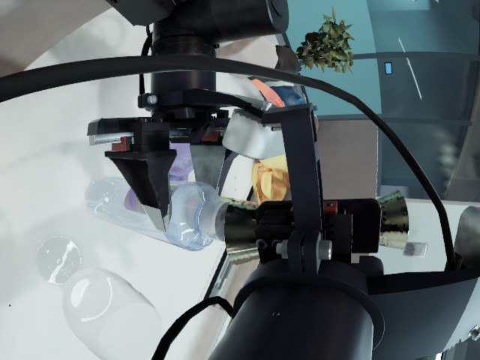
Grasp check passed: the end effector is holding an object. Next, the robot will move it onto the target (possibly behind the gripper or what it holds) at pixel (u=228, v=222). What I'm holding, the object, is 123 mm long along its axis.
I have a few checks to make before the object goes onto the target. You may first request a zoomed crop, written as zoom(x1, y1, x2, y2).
zoom(180, 190, 280, 290)
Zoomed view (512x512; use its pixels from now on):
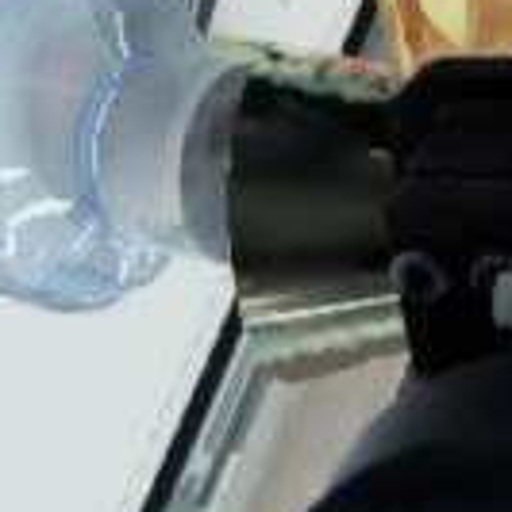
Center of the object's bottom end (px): (294, 213)
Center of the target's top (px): (247, 164)
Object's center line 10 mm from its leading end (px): (357, 211)
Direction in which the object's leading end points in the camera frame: [-0.94, 0.09, 0.32]
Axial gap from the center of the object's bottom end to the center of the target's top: 11.6 mm
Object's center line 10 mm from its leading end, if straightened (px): (351, 223)
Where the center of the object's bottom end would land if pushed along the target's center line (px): (232, 201)

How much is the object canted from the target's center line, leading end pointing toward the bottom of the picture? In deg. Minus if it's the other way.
11

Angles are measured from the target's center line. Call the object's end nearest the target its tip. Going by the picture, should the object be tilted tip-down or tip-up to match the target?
tip-up

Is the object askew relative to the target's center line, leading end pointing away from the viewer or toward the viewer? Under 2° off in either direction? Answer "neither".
Toward

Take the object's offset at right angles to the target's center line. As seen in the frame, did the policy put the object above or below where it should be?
Below
